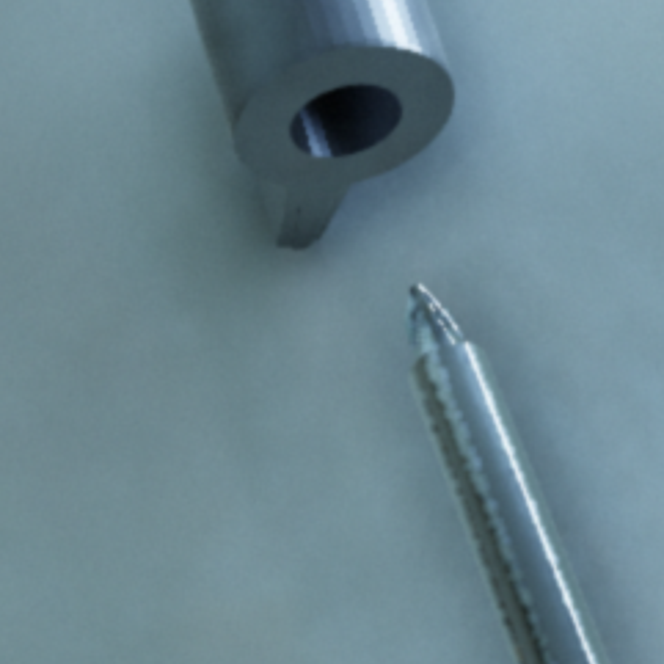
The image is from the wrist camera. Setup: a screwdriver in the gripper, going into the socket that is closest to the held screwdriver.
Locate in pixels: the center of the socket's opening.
[346, 121]
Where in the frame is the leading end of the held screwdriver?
[415, 286]
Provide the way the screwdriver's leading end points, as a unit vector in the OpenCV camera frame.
[-0.34, -0.87, 0.34]
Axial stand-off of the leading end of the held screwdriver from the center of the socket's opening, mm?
23.8 mm
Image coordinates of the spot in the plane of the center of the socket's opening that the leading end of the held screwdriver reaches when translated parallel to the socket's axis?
[359, 115]
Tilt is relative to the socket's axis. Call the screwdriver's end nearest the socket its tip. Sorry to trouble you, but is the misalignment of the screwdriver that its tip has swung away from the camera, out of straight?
Yes
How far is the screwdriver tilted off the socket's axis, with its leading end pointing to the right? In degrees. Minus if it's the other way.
-3
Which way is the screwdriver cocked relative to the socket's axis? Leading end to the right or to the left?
Left
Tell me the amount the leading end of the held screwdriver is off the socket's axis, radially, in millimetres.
1.8 mm
